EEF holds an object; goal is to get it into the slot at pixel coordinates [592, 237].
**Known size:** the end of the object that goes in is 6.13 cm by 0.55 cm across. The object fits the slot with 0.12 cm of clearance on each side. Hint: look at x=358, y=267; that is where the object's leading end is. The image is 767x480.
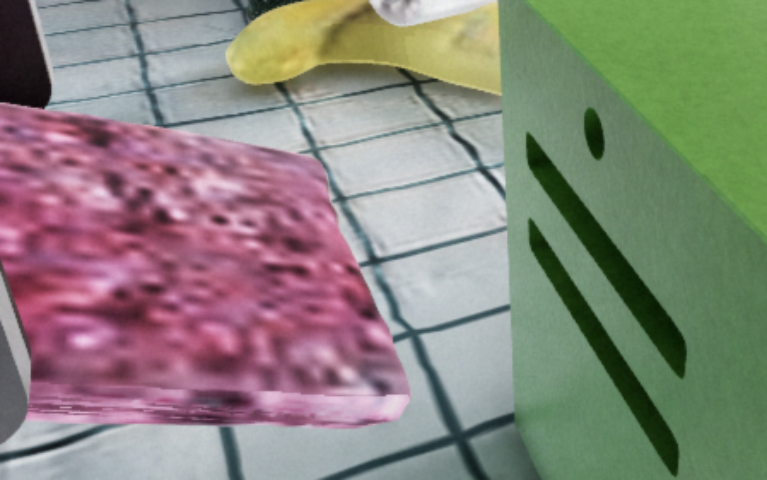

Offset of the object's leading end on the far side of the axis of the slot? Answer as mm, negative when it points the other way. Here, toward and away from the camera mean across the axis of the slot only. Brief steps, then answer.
Leading end at x=358, y=267, slot at x=592, y=237
Gap along the axis ≈ 35.7 mm
Pushed straight in, it lands at x=601, y=216
Its miss has a component of 13.2 px to the near side
Scale that way ≈ 2.14 px/mm
Offset = 13.2 / 2.14 = 6.2 mm
=> -6.2
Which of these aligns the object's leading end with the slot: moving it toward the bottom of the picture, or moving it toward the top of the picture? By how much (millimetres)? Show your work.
Leading end at x=358, y=267, slot at x=592, y=237
Gap along the axis ≈ 35.7 mm
Pushed straight in, it lands at x=601, y=216
Its miss has a component of 18.5 px toward the top of the picture
Scale that way ≈ 6.58 px/mm
Offset = 18.5 / 6.58 = 2.8 mm
=> Down, 2.8 mm
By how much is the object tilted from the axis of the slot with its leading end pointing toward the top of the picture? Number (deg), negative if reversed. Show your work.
Leading end at x=358, y=267
30 mm back along its center line: x=112, y=240
If it were straight, that would be at x=114, y=320
The difference has a component of 75.4 px toward the top of the picture
At about 8.21 px/mm, that's 75.4 / 8.21 = 9.2 mm
Its tail end leans asin(9.2 / 30) = 18° that way, so its leading end points toward the bottom of the picture
=> -18
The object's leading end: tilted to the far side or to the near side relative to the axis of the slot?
Far side
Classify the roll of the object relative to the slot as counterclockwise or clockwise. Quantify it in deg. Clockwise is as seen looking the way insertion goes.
0°
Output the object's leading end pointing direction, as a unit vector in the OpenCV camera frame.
[0.82, 0.16, 0.54]
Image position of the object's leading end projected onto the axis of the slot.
x=358, y=288
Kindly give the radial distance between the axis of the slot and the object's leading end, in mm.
6.8 mm
